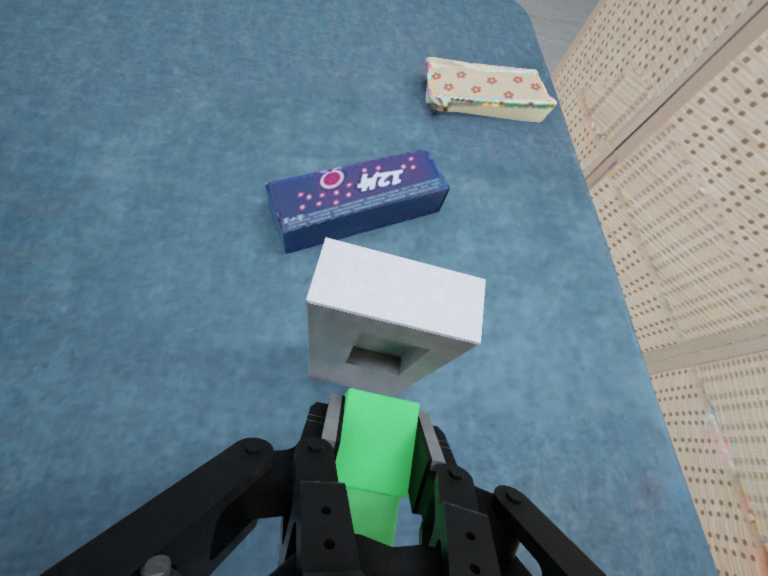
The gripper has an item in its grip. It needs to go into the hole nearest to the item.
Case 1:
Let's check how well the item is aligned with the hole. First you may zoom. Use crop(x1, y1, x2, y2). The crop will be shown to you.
crop(280, 316, 540, 576)
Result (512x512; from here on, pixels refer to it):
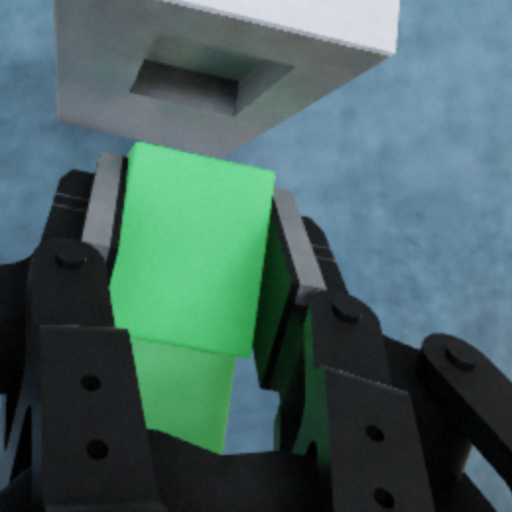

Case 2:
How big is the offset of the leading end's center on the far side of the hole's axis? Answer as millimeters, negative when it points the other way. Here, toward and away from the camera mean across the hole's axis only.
4

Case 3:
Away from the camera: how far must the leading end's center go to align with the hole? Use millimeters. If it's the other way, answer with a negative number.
-4

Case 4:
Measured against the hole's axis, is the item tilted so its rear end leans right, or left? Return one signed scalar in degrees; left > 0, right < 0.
0

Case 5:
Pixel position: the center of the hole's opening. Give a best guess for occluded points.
(200, 81)

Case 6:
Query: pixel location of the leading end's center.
(183, 171)

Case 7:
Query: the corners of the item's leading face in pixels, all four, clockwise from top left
(134, 138), (277, 170), (218, 195), (113, 172)

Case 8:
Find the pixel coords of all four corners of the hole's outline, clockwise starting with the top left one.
(154, 32), (296, 66), (233, 117), (129, 92)

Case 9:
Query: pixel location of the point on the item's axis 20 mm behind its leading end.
(166, 256)

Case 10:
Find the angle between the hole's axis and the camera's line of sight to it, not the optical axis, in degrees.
76

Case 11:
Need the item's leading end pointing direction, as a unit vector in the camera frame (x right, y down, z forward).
[0.18, -0.88, 0.43]

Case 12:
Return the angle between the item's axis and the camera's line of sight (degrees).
82

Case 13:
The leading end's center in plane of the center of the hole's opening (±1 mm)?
No

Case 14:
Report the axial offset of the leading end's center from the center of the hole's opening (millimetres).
22

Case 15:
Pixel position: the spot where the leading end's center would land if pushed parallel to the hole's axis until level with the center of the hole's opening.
(200, 85)

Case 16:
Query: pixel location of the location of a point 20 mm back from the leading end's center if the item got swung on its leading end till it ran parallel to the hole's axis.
(166, 256)

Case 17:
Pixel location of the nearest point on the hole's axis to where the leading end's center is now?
(183, 169)
